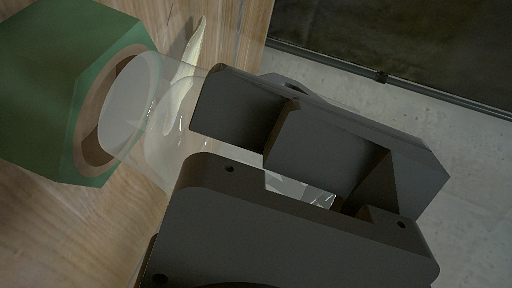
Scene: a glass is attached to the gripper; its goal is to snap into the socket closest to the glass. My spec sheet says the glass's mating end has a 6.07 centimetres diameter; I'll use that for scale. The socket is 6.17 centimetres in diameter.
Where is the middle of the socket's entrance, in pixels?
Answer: (119,111)
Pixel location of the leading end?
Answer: (131,101)
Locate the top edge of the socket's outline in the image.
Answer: (143,57)
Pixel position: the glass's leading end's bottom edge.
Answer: (106,150)
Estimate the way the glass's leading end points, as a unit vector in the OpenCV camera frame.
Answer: [-0.90, -0.43, 0.05]
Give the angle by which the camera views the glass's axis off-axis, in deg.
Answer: 67
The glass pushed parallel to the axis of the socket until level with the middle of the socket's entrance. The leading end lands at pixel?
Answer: (125,98)
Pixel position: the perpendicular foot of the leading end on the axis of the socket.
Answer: (125,114)
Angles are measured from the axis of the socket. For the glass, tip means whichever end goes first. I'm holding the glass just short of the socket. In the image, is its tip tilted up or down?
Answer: Up
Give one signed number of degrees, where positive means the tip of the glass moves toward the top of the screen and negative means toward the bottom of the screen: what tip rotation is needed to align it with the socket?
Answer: -3
